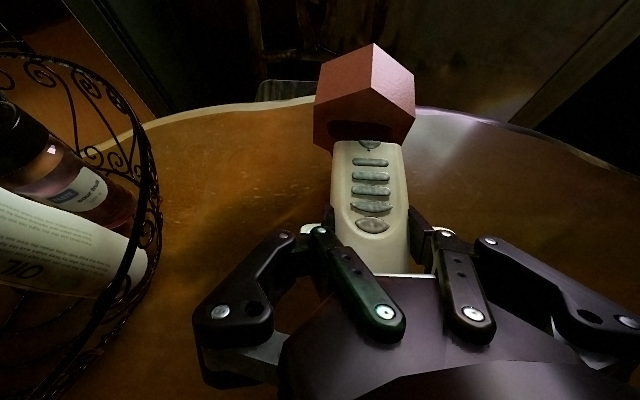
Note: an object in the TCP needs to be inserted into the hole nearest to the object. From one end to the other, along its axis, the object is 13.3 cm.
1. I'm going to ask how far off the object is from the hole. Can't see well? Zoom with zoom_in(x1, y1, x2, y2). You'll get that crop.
zoom_in(210, 70, 460, 320)
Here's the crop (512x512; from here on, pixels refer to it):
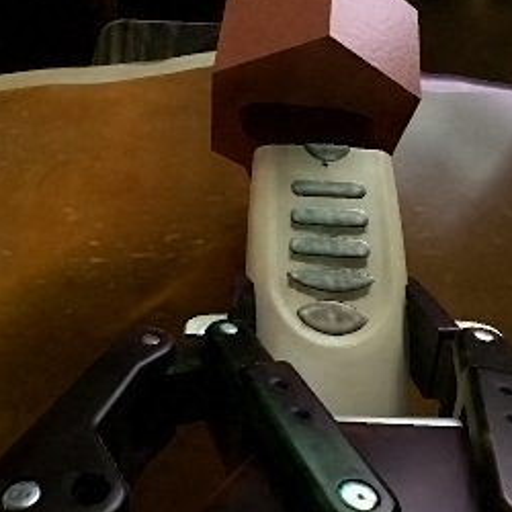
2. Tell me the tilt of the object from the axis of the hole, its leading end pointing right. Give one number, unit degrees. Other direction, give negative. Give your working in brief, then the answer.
Leading end at (319,160)
50 mm back along its center line: (323,290)
If it were straight, that would be at (310,285)
The difference has a component of 13.1 px right
At about 3.16 px/mm, that's 13.1 / 3.16 = 4.1 mm
Its tail end leans asin(4.1 / 50) = 5° that way, so its leading end points left
Final answer: -5
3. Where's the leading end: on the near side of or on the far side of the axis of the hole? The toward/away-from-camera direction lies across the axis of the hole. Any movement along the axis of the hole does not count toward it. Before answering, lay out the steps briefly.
Leading end at (319,160), hole at (305,128)
Gap along the axis ≈ 19.2 mm
Pushed straight in, it lands at (322,119)
Its miss has a component of 9.4 px to the near side
Scale that way ≈ 1.82 px/mm
Offset = 9.4 / 1.82 = 5.2 mm
Final answer: Near side
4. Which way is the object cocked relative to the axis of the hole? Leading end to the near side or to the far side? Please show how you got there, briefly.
If it were straight, the object would be seen about 52° from end-on
It's seen about 56° from end-on
Its tail end leans 56 - 52 = 4° to the far side, so its leading end points to the near side
Final answer: Near side
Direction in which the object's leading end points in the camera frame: [0.04, -0.92, 0.39]
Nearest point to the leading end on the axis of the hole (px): (301,168)
